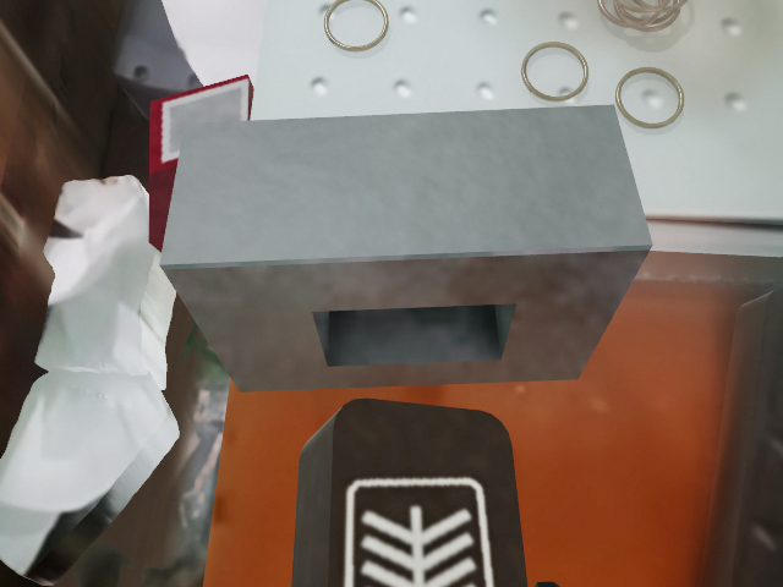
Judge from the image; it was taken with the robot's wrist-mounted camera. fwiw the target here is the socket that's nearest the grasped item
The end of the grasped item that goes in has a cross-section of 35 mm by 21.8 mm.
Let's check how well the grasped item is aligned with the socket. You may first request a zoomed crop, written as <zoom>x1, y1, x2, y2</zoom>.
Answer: <zoom>170, 117, 640, 587</zoom>
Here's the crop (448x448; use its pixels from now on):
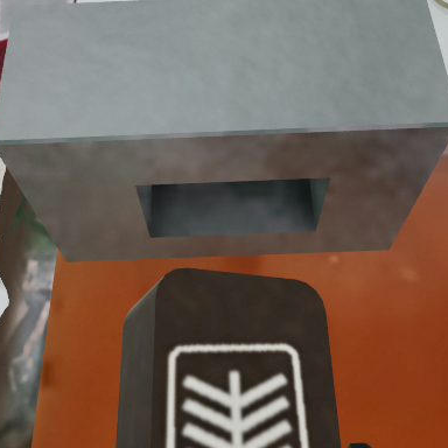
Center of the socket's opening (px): (232, 210)
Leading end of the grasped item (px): (220, 290)
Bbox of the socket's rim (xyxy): [135, 177, 330, 237]
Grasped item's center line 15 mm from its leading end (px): (223, 366)
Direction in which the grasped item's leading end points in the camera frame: [-0.03, -0.88, 0.48]

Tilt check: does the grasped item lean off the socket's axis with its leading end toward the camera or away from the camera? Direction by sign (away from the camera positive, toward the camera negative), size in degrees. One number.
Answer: -1

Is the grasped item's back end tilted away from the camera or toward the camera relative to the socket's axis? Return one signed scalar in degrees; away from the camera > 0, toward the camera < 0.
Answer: 1

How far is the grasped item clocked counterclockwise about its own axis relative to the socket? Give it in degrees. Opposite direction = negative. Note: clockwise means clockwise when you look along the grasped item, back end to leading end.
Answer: -24

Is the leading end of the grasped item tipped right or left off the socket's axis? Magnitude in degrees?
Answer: 0°

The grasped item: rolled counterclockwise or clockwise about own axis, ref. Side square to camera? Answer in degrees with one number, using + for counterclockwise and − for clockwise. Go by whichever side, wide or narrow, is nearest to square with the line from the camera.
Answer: -24
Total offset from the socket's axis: 3.2 mm
